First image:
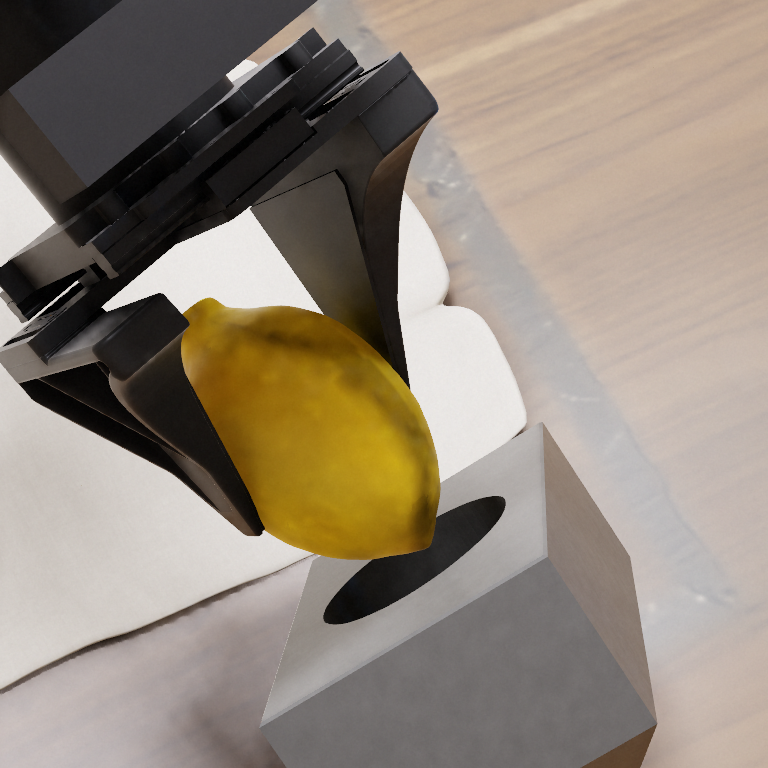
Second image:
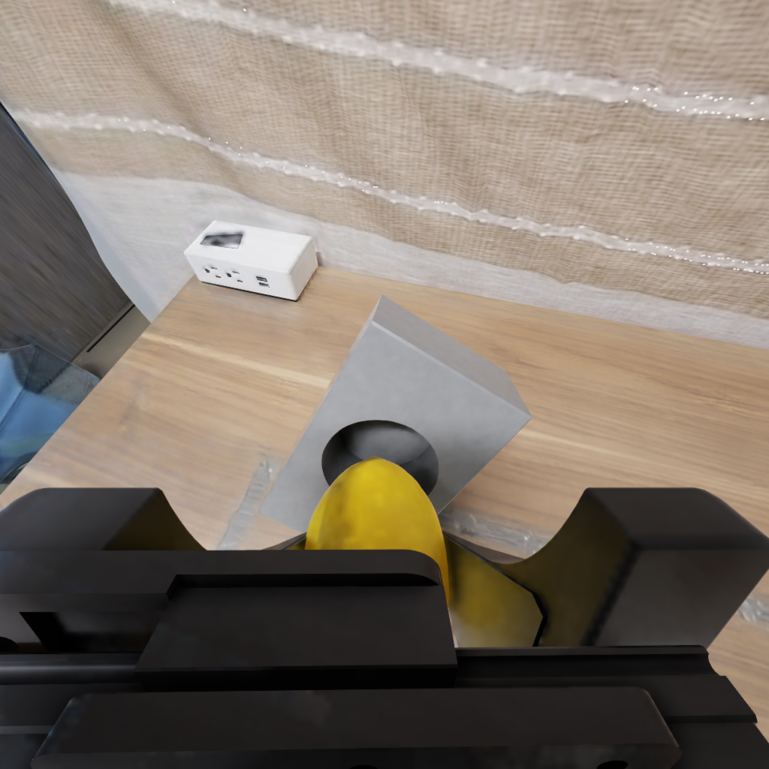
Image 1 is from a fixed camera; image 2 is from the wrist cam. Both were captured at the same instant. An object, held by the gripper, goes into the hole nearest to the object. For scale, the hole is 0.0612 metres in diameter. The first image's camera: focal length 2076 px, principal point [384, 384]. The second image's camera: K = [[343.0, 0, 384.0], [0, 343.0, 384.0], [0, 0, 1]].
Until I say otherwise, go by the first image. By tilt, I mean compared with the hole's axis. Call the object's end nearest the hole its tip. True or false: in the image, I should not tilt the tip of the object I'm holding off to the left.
False

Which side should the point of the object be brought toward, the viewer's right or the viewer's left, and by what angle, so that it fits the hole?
The viewer's left, 12°

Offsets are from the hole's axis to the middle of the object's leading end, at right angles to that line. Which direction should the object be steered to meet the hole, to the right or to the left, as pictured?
It should be steered to the left.

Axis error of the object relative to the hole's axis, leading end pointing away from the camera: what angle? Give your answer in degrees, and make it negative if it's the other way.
-21

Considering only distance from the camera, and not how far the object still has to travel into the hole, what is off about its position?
It is too close to the camera

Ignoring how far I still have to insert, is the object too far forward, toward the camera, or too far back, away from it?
It's too far forward.

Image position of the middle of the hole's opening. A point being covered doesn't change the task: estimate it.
[413, 559]

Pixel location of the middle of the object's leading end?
[429, 546]

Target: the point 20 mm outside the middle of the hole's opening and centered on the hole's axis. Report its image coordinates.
[374, 501]

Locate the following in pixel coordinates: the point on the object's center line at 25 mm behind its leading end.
[365, 484]

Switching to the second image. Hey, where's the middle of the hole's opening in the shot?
[379, 469]

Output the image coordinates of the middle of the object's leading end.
[374, 456]

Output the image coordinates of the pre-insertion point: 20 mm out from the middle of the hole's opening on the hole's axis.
[375, 498]

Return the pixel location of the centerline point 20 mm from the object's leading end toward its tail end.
[374, 495]

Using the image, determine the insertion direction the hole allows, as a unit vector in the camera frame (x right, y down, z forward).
[0.08, -0.45, 0.89]

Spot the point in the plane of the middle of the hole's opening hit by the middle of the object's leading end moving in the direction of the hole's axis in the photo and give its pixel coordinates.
[374, 453]

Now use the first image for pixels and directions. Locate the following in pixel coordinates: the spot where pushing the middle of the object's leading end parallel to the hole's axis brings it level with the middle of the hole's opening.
[434, 554]
